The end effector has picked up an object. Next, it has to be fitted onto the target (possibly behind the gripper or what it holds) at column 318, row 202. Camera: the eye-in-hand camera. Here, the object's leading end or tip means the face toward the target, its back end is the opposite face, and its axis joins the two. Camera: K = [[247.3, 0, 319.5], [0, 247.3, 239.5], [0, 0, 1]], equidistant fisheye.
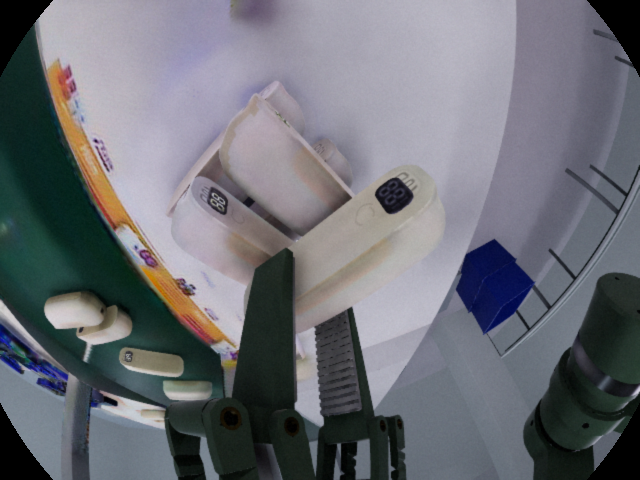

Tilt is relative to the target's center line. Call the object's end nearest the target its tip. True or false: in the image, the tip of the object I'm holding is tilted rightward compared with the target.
True
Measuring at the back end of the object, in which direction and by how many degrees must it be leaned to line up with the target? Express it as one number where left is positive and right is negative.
-3°
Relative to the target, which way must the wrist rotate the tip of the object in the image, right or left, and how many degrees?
Left, 3 degrees
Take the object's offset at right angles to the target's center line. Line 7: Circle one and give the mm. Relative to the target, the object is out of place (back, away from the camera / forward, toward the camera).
Back, away from the camera, 20 mm
